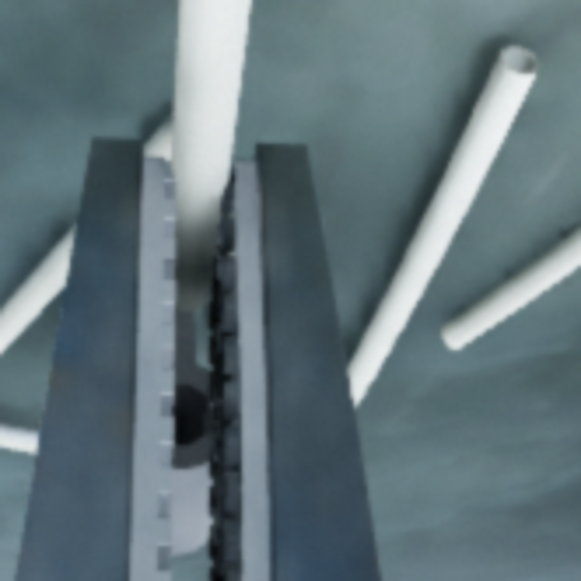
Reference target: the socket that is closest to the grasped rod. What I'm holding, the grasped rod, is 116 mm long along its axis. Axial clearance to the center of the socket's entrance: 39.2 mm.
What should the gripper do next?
Shift the grasped rod 3.6 mm farther from the camera. Then push it straight in.
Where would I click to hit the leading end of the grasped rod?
(187, 290)
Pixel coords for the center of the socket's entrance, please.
(178, 414)
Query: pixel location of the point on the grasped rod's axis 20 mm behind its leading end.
(199, 173)
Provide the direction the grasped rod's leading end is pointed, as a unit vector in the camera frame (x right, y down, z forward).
[-0.01, 0.62, 0.78]
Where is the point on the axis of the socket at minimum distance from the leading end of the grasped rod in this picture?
(187, 262)
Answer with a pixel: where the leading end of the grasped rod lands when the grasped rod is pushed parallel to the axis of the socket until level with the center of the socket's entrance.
(178, 437)
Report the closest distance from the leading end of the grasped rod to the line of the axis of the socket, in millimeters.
3.6
